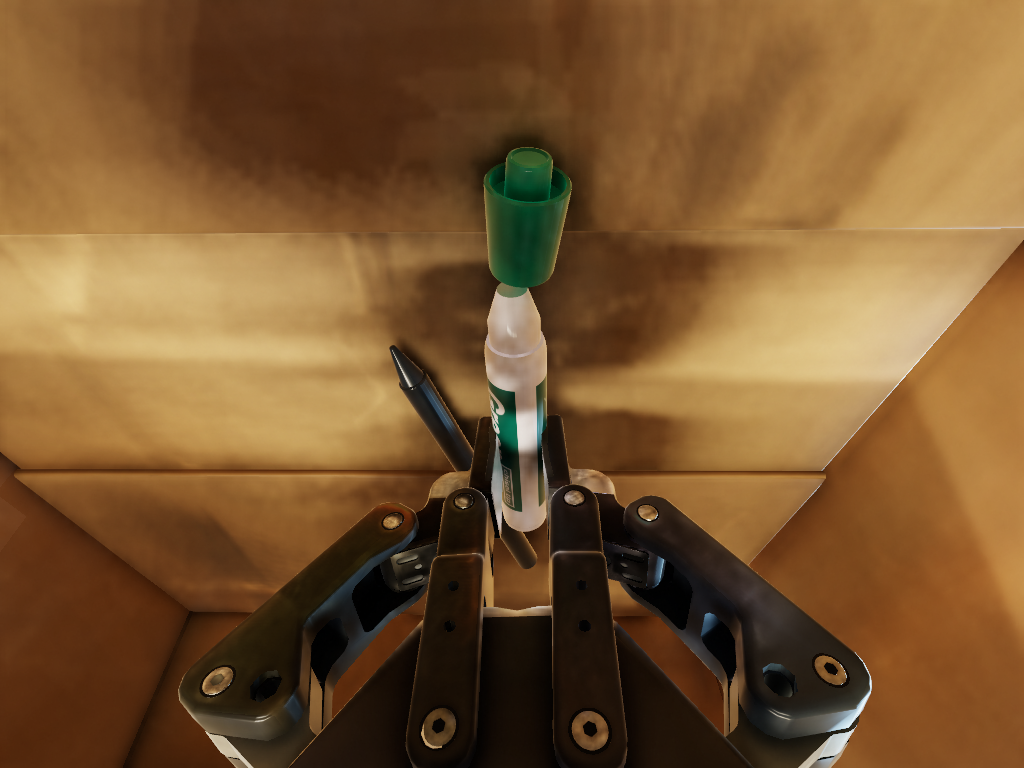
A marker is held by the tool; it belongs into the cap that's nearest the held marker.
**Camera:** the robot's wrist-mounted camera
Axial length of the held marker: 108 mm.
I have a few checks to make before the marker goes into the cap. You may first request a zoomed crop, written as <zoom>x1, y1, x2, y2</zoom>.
<zoom>370, 190, 610, 430</zoom>
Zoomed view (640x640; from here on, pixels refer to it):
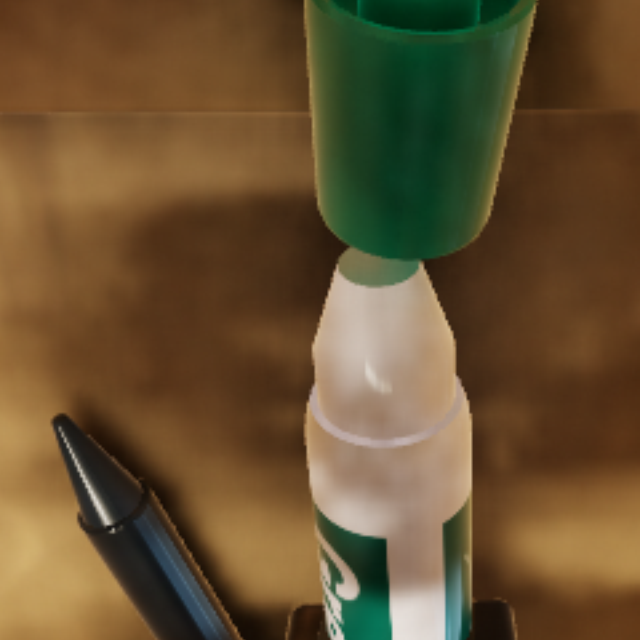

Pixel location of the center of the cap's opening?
(403, 206)

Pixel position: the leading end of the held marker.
(378, 263)

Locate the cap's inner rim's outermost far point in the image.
(406, 160)

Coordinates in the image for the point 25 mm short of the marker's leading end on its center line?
(390, 455)

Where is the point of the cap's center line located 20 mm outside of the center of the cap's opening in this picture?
(391, 362)

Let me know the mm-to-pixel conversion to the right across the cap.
10.6

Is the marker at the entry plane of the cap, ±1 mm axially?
No

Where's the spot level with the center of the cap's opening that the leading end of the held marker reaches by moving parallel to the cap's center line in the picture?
(381, 216)

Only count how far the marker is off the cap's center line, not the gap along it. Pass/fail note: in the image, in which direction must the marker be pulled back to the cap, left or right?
Right

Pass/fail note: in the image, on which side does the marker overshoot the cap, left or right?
Left

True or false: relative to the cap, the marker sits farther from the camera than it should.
False

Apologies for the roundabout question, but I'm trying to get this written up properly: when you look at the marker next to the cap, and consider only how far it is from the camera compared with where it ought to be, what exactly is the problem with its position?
It's too close to the camera

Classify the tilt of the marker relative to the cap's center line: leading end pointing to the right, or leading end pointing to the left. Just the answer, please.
Left

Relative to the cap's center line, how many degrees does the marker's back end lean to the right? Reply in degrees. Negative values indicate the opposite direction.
6

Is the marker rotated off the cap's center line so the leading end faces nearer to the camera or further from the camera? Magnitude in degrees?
Further, 5 degrees

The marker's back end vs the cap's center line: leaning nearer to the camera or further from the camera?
Nearer

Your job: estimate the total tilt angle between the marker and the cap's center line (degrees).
8 degrees
